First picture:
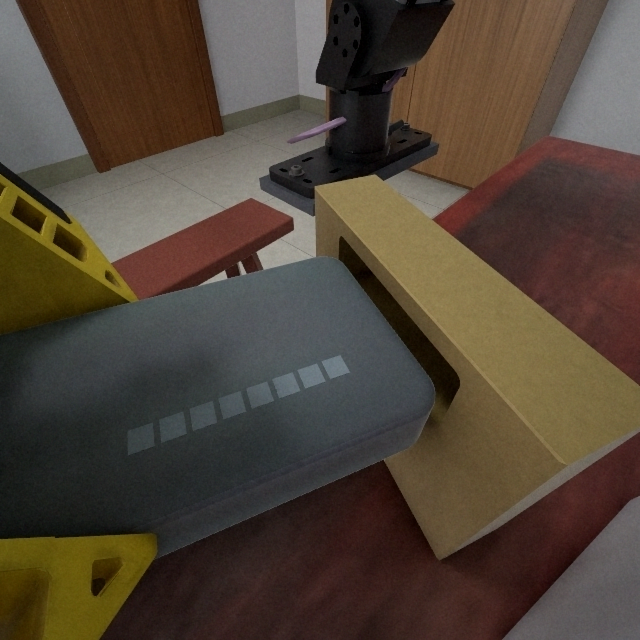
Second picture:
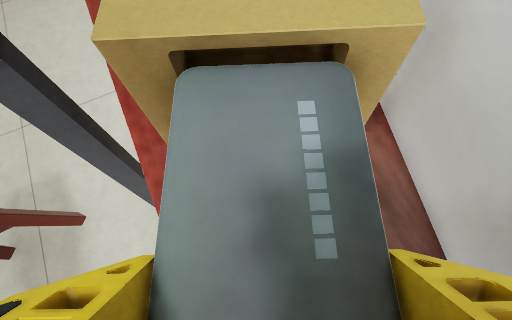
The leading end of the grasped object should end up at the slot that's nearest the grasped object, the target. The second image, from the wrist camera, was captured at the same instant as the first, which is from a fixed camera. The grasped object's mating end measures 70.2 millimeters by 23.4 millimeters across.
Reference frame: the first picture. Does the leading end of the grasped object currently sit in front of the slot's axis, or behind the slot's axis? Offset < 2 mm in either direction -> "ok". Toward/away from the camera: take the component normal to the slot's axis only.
Behind

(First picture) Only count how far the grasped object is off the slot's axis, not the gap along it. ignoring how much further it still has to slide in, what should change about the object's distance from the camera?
make it closer
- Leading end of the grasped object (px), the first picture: (377, 333)
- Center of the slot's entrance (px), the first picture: (382, 317)
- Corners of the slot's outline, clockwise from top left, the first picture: (339, 232), (463, 380), (438, 426), (337, 282)
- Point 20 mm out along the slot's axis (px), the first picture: (327, 335)
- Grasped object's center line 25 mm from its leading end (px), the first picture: (308, 355)
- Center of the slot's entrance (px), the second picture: (258, 68)
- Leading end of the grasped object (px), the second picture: (263, 80)
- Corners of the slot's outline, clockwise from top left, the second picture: (165, 51), (351, 42), (337, 83), (182, 89)
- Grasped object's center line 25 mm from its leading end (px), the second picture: (265, 130)
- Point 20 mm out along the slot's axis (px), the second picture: (260, 108)
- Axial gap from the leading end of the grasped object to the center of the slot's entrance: 2 mm
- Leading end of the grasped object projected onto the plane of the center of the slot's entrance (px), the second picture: (263, 75)
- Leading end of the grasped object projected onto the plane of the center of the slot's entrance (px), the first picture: (384, 331)

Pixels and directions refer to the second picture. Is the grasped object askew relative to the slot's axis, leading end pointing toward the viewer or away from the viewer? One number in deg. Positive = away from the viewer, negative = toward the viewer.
0
